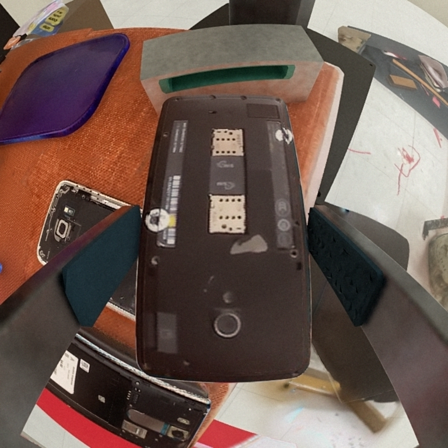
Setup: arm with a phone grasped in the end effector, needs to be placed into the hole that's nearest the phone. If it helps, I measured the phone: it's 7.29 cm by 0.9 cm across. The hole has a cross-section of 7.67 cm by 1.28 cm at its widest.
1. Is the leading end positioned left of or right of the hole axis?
left
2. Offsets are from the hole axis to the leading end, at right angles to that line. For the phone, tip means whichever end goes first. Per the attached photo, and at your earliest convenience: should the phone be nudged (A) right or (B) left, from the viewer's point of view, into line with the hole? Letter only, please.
A
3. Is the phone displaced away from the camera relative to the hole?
Yes
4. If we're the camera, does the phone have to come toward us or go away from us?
toward us
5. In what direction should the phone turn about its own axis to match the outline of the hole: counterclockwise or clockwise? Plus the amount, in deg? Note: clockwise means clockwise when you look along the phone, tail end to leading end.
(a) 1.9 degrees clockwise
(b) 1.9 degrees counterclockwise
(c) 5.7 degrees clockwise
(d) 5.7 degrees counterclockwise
b
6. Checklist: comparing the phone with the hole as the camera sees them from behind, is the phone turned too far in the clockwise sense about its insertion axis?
Yes
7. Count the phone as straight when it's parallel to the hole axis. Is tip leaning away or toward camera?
away
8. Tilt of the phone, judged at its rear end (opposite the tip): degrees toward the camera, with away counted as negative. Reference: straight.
10.4°
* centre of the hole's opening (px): [228, 75]
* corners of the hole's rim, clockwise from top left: [165, 79], [288, 65], [285, 78], [170, 92]
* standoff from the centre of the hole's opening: 16 mm
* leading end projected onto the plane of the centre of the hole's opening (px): [220, 80]
